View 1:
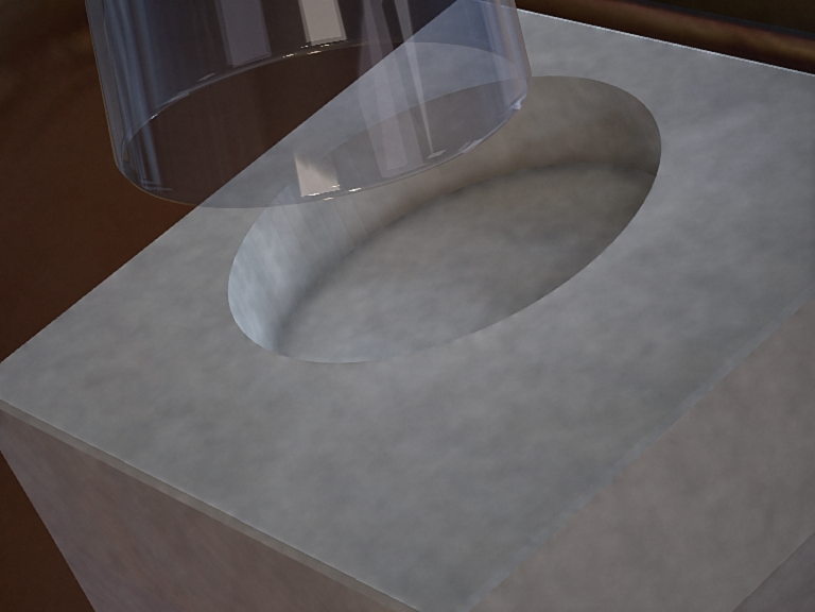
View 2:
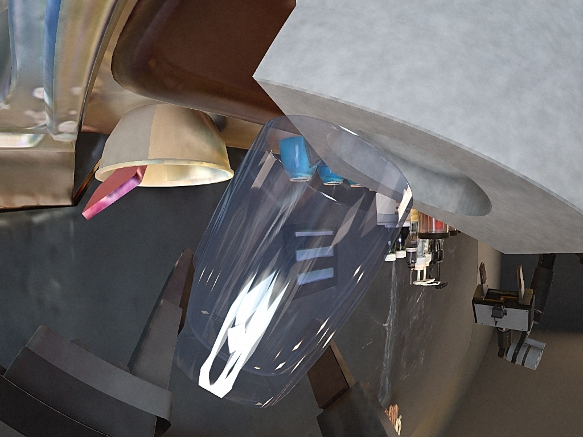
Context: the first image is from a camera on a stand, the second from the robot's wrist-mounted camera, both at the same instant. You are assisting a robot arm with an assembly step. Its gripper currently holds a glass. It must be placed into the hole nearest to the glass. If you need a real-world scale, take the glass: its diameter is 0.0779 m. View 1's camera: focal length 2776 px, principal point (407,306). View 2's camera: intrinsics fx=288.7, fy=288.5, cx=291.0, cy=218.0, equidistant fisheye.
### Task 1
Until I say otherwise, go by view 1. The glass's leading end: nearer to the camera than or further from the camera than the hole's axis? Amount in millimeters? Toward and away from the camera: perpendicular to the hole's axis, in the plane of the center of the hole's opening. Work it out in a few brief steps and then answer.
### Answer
View 1: leading end at (324,120), hole at (440,212)
View 2: leading end at (335,170), hole at (407,177)
Let g be the gap along the axis, d the offset away from view 1's camera, and s the offset to the right in view 1
s ≈ -12.0 mm
In view 1 it looks 24.2 mm out along the axis: 0.87 g + 0.5 d + 0.01 s = 24.2
In view 2 it looks -31.8 mm across the axis (right is positive): -0.91 d + 0.41 s = -31.8
Solving: g = 11.0 mm, d = 29.5 mm
=> Further, 29.5 mm
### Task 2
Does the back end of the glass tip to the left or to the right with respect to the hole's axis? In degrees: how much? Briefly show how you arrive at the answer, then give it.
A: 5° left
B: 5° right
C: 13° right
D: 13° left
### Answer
Leading end at (324,120)
20 mm back along its center line: (302,18)
If it were straight, that would be at (281,30)
The difference has a component of 24.5 px to the right
At about 5.55 px/mm, that's 24.5 / 5.55 = 4.4 mm
Its back end leans asin(4.4 / 20) = 13° that way, so its leading end points to the left
=> C
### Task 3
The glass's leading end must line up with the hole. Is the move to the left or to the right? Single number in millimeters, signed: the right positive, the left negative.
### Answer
12.0
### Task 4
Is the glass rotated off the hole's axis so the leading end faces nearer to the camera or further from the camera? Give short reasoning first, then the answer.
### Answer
If it were straight, the glass would be seen about 63° from end-on
It's seen about 69° from end-on
Its back end leans 69 - 63 = 6° further from the camera, so its leading end points nearer to the camera
=> Nearer
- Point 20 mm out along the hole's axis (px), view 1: (398,120)
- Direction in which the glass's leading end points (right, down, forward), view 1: [0.18, 0.89, 0.42]
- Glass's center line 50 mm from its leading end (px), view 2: (281,266)
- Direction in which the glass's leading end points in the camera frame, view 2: [0.49, -0.85, 0.19]
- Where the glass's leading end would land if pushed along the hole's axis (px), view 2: (344,149)
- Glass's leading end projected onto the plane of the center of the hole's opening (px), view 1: (347,169)
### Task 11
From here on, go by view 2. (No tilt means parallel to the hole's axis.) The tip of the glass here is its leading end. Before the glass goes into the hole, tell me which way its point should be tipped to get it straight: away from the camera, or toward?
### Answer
Toward
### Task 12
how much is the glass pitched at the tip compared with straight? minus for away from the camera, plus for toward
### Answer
-14°
